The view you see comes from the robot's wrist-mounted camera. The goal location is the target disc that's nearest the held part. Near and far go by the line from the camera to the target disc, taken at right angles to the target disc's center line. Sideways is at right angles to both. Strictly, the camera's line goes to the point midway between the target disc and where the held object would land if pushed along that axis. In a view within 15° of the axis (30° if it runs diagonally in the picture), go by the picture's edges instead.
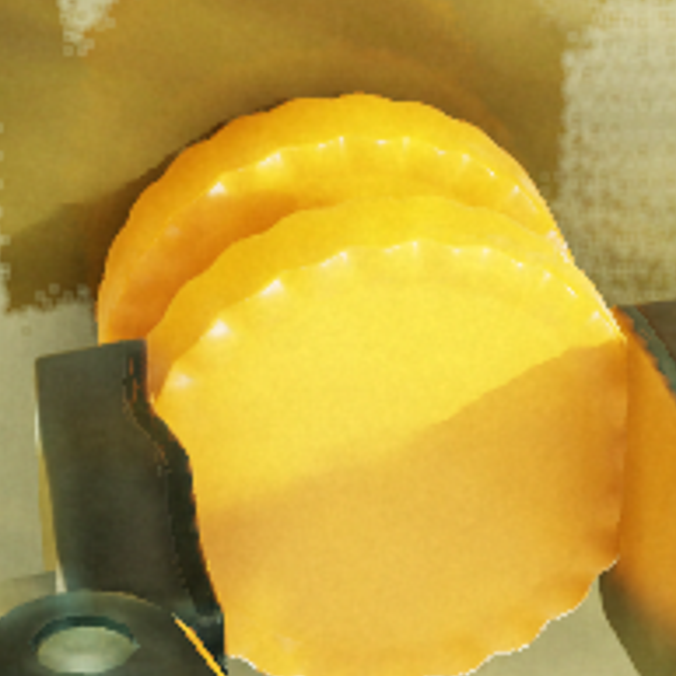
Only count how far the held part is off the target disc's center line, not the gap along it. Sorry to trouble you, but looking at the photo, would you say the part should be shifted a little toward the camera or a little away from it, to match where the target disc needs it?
away
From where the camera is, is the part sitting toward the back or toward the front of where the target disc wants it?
front
